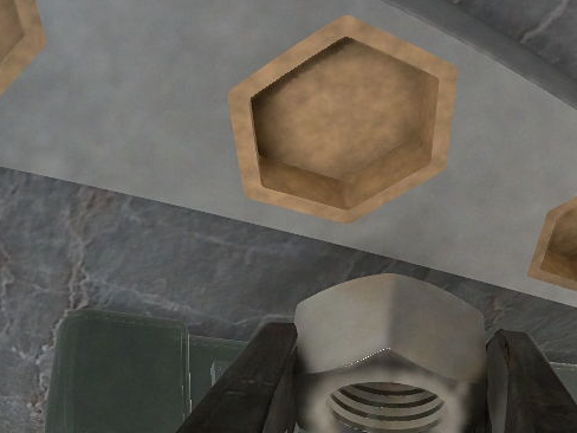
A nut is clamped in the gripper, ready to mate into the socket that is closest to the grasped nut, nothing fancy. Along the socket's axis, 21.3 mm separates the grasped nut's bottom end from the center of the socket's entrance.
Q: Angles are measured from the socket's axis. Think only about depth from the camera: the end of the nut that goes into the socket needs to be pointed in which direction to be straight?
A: Toward the camera
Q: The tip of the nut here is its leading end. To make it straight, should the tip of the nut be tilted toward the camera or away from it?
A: The tip should be tilted 4° toward the camera.
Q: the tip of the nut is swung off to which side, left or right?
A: right
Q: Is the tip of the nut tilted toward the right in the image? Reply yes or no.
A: yes
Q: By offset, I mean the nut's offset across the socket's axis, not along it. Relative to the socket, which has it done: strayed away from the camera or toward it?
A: away
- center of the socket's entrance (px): [346, 132]
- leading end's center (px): [389, 332]
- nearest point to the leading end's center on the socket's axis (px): [380, 239]
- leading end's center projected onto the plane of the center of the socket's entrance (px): [358, 225]
